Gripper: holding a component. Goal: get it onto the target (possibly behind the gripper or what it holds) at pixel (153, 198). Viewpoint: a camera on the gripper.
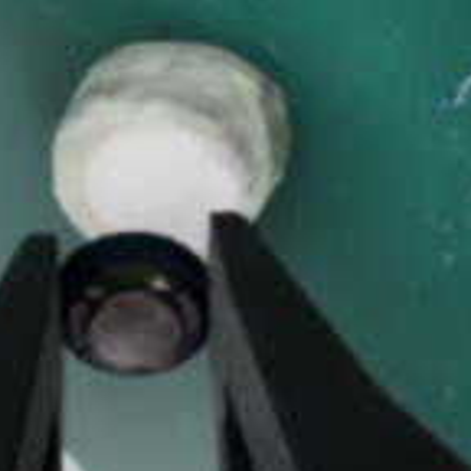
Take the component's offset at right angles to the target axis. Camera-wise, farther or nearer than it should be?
Nearer

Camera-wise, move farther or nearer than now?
Farther

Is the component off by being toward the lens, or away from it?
Toward the lens, 2.0 mm.

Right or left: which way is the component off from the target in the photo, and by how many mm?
Right, 0.8 mm

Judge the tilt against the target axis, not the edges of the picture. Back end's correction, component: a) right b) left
b

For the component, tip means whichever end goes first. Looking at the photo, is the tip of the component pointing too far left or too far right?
It's pointing too far left.

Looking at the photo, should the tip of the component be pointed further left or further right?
It should be pointed further right.

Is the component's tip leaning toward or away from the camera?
It's leaning away from the camera.

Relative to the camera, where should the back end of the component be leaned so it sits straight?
Away from the camera

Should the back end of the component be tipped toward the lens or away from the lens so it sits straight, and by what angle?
Away from the lens, 3°
